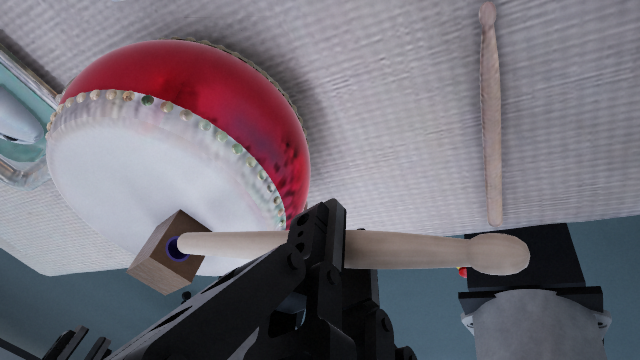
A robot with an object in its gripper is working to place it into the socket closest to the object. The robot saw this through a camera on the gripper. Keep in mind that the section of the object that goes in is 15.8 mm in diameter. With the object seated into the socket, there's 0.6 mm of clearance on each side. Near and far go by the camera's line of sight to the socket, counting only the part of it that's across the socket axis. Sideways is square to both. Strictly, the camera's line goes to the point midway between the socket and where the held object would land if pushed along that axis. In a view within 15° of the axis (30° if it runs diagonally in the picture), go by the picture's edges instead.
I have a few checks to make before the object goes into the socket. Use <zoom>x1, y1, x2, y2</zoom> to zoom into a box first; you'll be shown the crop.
<zoom>130, 190, 230, 290</zoom>
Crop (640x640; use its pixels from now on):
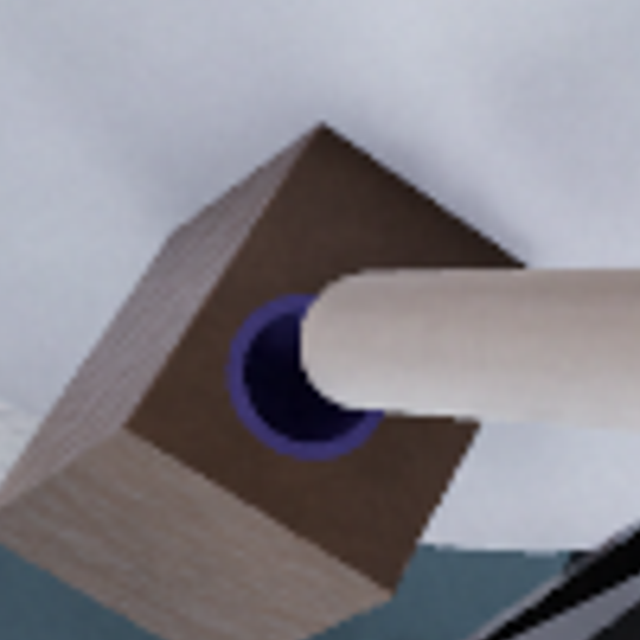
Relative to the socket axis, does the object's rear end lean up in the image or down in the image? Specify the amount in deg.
down, 12 degrees
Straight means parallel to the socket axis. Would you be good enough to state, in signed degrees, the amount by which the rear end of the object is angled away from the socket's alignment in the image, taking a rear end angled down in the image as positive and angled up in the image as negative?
+12°
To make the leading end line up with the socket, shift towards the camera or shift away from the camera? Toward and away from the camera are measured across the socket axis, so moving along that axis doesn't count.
away
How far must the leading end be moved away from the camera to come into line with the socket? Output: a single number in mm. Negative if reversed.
3
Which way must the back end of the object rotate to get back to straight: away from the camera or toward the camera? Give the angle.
Away from the camera, 14°
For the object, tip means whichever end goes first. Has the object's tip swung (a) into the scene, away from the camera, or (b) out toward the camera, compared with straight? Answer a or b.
a
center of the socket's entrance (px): (310, 375)
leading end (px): (361, 339)
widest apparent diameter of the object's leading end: 133 px
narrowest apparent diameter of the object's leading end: 123 px
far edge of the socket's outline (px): (364, 342)
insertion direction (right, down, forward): [-0.69, 0.39, 0.60]
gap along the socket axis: 18 mm
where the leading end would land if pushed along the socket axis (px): (290, 382)
